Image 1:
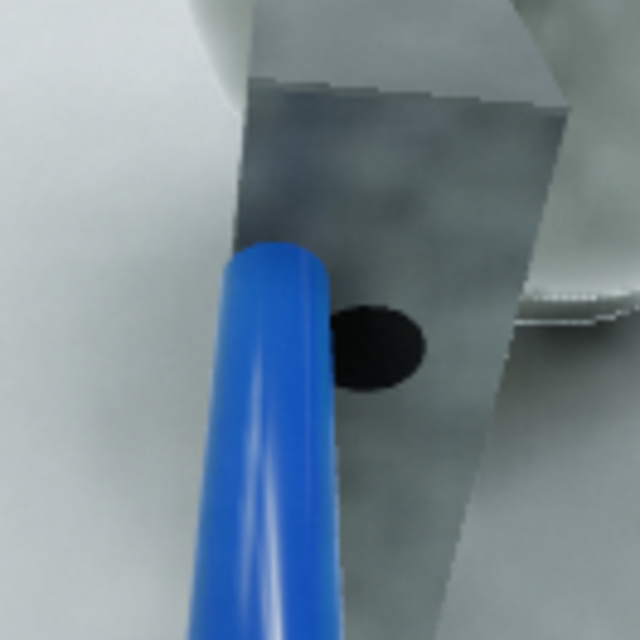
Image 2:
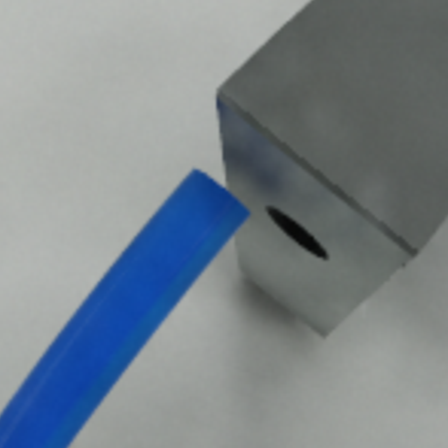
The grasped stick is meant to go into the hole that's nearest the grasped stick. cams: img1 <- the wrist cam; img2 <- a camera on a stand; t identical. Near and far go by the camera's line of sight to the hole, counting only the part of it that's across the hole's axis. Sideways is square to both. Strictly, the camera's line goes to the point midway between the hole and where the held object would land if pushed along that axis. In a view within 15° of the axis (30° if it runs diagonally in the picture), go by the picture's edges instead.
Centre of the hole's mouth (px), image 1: (366, 349)
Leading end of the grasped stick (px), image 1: (274, 281)
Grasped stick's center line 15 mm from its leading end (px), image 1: (267, 426)
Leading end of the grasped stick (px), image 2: (222, 190)
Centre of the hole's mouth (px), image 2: (296, 233)
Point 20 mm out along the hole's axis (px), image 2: (188, 364)
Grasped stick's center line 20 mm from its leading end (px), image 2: (104, 333)
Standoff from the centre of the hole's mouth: 3.3 mm
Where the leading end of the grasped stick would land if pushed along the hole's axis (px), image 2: (242, 168)
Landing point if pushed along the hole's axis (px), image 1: (274, 258)

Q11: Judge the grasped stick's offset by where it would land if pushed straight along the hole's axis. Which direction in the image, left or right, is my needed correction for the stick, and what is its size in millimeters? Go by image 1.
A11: Right, 7.0 mm

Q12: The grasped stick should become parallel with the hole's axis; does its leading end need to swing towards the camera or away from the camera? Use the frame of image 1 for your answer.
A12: Away

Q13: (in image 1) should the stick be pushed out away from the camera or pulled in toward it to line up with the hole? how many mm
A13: pushed out away from the camera, 9.1 mm
